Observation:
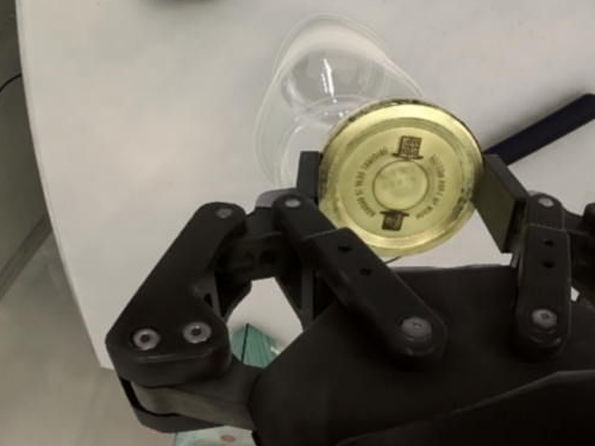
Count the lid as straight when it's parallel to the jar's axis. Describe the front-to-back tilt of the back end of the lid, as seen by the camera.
Leaning toward the camera
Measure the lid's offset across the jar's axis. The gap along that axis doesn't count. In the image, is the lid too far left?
No
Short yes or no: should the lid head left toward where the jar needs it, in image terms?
Yes
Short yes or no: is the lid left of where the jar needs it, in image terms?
No
